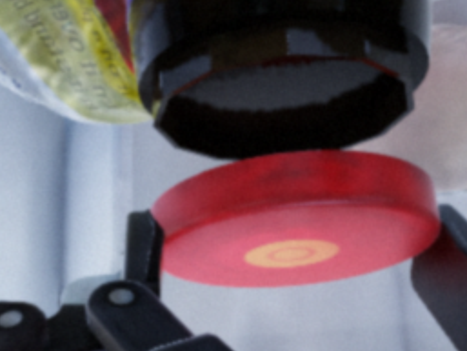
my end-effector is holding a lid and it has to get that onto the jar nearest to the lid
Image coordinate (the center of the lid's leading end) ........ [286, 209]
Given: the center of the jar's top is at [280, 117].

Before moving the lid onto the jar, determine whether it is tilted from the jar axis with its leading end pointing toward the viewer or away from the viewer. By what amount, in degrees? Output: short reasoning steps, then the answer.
Leading end at [286, 209]
10 mm back along its center line: [290, 250]
If it were straight, that would be at [288, 251]
The difference has a component of 0.6 px toward the viewer
At about 0.98 px/mm, that's 0.6 / 0.98 = 0.6 mm
Its back end leans asin(0.6 / 10) = 3° that way, so its leading end points away from the viewer
=> 3 degrees away
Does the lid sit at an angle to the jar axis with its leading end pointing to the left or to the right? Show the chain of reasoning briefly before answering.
Leading end at [286, 209]
10 mm back along its center line: [290, 250]
If it were straight, that would be at [288, 251]
The difference has a component of 1.9 px to the right
At about 4.49 px/mm, that's 1.9 / 4.49 = 0.4 mm
Its back end leans asin(0.4 / 10) = 2° that way, so its leading end points to the left
=> Left
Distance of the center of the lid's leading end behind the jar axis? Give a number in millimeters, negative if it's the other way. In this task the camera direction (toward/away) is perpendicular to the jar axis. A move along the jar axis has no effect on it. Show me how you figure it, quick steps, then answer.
Leading end at [286, 209], jar at [280, 117]
Gap along the axis ≈ 18.2 mm
Pushed straight on, it lands at [281, 136]
Its miss has a component of 18.7 px away from the viewer
Scale that way ≈ 1.68 px/mm
Offset = 18.7 / 1.68 = 11.1 mm
=> 11.1
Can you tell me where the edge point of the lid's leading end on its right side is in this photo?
[432, 193]
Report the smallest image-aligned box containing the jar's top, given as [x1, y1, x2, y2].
[154, 55, 414, 161]
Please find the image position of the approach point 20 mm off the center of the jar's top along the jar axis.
[285, 202]
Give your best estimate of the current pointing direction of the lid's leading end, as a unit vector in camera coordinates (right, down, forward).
[-0.03, -0.94, 0.34]
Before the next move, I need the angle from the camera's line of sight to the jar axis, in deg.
66
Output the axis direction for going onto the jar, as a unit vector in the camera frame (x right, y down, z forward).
[0.00, -0.96, 0.27]
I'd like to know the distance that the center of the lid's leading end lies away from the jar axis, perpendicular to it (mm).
11.1
